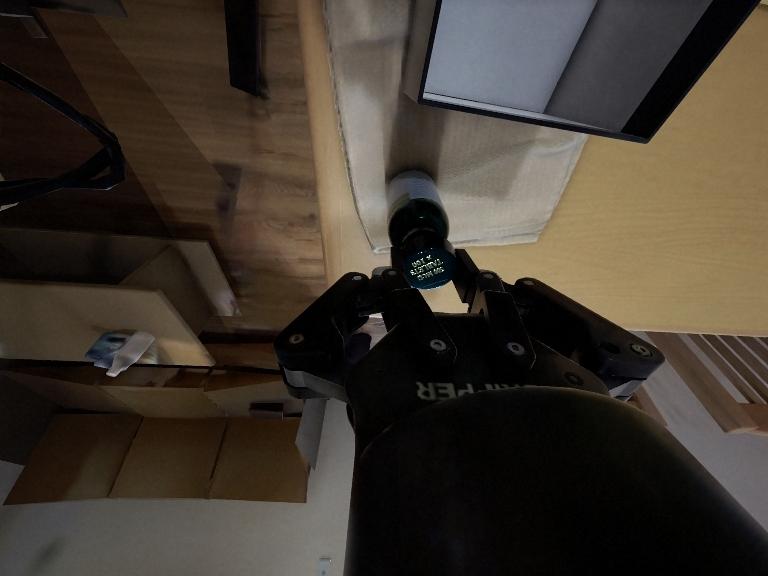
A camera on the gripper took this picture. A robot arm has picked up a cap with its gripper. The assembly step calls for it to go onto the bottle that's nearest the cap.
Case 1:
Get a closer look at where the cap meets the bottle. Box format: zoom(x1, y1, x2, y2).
zoom(370, 200, 470, 300)
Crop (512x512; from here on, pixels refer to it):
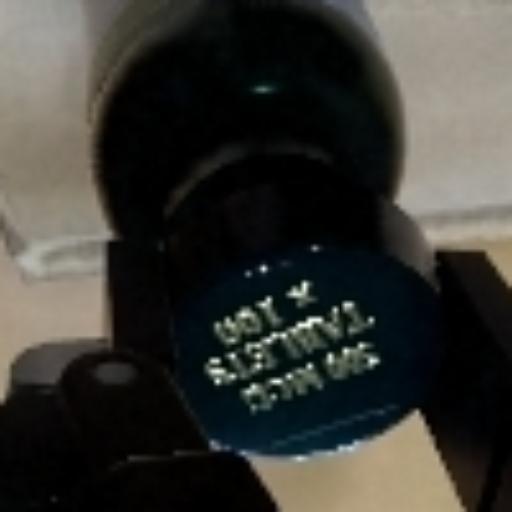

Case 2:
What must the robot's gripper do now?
Swing the cap's rear end 3.4 degrees to the right and 4.9 degrees toward the viewer, pivoting on its leading end. Move the cap 1.5 mm to the left and 3.4 mm toward the viewer. Then slide it straight on.

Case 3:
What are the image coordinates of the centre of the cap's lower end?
[289, 295]

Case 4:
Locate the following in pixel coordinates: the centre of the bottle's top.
[267, 249]

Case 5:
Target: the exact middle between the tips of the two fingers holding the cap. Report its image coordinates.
[284, 305]

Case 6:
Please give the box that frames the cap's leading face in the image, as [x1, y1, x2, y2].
[146, 176, 434, 394]

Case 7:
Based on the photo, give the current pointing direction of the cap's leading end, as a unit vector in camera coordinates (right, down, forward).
[0.03, -0.75, 0.66]

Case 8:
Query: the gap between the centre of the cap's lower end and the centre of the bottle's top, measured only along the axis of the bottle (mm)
7.2

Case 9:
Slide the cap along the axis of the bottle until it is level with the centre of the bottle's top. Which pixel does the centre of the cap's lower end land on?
[282, 265]

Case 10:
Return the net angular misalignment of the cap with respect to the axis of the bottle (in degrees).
6.0
